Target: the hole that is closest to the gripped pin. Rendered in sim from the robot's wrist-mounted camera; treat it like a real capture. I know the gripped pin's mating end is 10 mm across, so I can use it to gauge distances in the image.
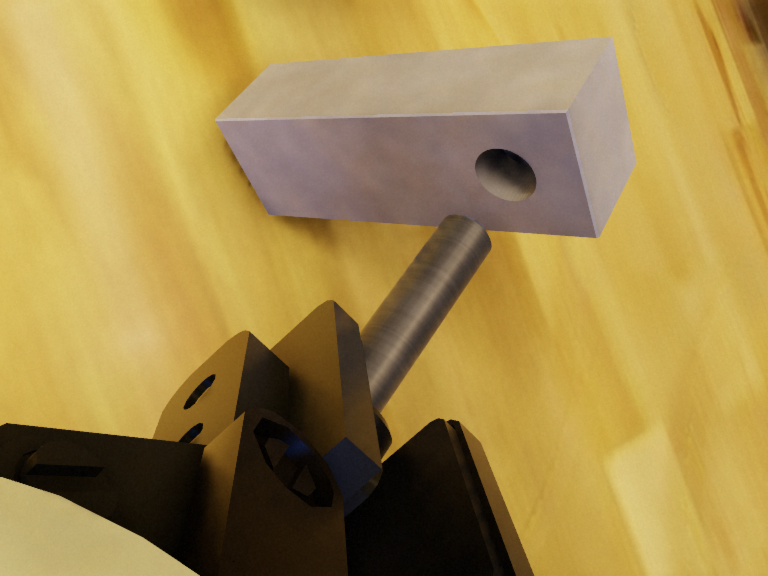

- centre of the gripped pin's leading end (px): (470, 230)
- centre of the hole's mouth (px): (505, 175)
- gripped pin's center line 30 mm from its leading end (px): (380, 357)
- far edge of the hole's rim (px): (493, 194)
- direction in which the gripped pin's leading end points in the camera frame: [0.53, -0.71, 0.46]
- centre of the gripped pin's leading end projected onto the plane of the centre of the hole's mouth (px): (512, 164)
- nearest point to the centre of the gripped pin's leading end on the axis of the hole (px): (463, 241)

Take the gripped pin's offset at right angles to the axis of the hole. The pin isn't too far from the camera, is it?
No, it isn't.

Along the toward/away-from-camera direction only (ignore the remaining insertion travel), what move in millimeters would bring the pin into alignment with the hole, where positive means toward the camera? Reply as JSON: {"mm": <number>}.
{"mm": -3.6}

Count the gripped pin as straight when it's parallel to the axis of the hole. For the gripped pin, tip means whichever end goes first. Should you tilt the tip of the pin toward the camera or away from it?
away

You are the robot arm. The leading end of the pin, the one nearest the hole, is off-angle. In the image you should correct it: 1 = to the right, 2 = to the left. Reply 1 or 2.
2

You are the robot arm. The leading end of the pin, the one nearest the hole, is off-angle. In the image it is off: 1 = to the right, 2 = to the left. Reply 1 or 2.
1
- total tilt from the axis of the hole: 5°
